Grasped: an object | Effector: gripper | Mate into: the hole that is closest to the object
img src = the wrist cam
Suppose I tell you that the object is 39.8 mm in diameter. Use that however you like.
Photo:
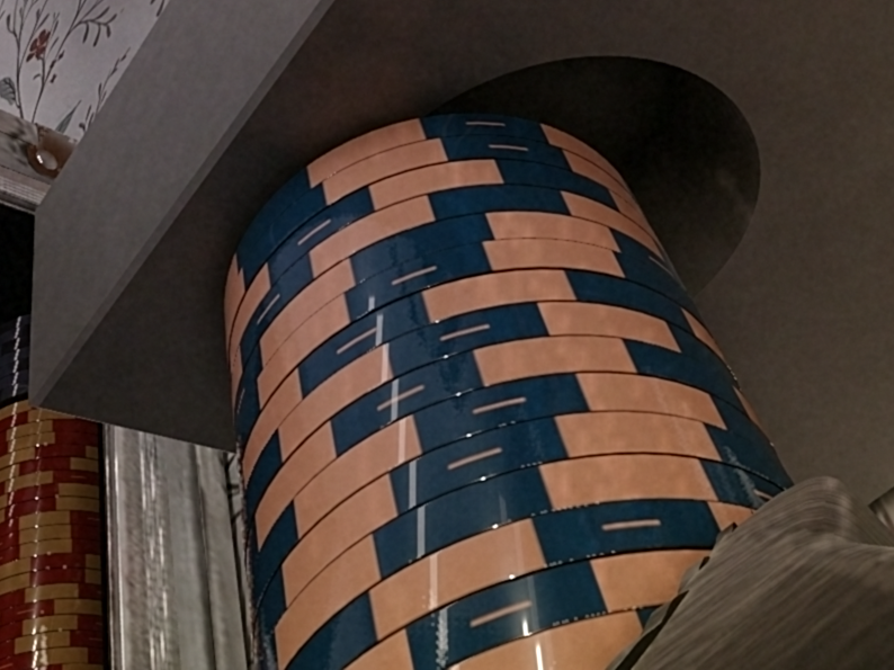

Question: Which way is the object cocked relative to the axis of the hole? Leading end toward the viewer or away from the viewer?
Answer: Away
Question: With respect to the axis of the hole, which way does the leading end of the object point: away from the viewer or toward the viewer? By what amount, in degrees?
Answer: Away, 7 degrees
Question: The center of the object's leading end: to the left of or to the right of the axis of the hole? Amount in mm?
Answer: Left, 11.7 mm
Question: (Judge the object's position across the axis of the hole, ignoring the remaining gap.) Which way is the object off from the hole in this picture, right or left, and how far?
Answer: Left, 11.7 mm
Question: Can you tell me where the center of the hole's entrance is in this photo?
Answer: x=552, y=234
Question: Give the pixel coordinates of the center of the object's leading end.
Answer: x=441, y=295
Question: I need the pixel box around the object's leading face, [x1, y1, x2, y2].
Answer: [225, 113, 646, 443]
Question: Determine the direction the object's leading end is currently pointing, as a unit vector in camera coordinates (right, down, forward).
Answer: [-0.19, -0.61, 0.77]
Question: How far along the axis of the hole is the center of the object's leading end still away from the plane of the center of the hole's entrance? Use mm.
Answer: 3.3 mm
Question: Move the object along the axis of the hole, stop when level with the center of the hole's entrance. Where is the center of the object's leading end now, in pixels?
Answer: x=433, y=270
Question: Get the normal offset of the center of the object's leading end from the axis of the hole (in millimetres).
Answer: 11.7 mm
